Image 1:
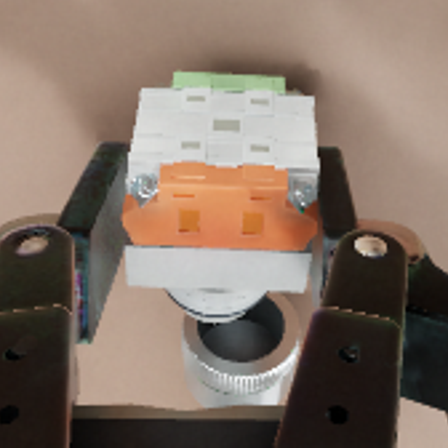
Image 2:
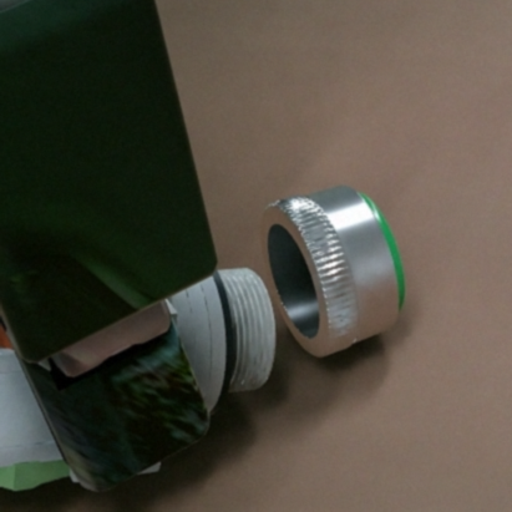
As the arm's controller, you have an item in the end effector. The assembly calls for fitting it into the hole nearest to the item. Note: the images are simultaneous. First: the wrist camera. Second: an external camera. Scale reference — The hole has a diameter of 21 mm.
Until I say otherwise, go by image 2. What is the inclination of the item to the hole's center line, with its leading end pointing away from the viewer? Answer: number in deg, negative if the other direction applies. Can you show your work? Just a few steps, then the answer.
If it were straight, the item would be seen about 74° from end-on
It's seen about 67° from end-on
Its rear end leans 74 - 67 = 7° toward the viewer, so its leading end points away from the viewer
Final answer: 7
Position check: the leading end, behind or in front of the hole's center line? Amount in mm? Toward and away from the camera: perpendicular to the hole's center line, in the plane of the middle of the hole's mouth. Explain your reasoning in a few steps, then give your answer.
Image 2: leading end at [251, 328], hole at [293, 281]
Image 1: leading end at [216, 280], hole at [241, 323]
Let g be the gap along the axis, d the offset away from image 2's camera, and s the offset downward in image 2
s ≈ 5.4 mm
In image 2 it looks 9.4 mm out along the axis: 0.95 g + 0.3 d = 9.4
In image 1 it looks -6.5 mm across the axis (right is positive): 0.81 d - 0.59 s = -6.5
Solving: g = 11.2 mm, d = -4.1 mm
Final answer: In front, 4.1 mm
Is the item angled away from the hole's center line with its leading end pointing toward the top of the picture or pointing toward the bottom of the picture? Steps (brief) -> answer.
Leading end at [251, 328]
30 mm back along its center line: [80, 344]
If it were straight, that would be at [83, 386]
The difference has a component of 40.6 px toward the top of the picture
At about 6.11 px/mm, that's 40.6 / 6.11 = 6.6 mm
Its rear end leans asin(6.6 / 30) = 13° that way, so its leading end points toward the bottom of the picture
Final answer: Down
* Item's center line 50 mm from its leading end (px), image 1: [225, 142]
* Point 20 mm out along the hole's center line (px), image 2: [187, 317]
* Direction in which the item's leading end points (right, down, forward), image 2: [0.86, -0.05, 0.51]
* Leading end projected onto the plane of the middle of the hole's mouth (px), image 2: [309, 308]
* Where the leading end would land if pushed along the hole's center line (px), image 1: [215, 315]
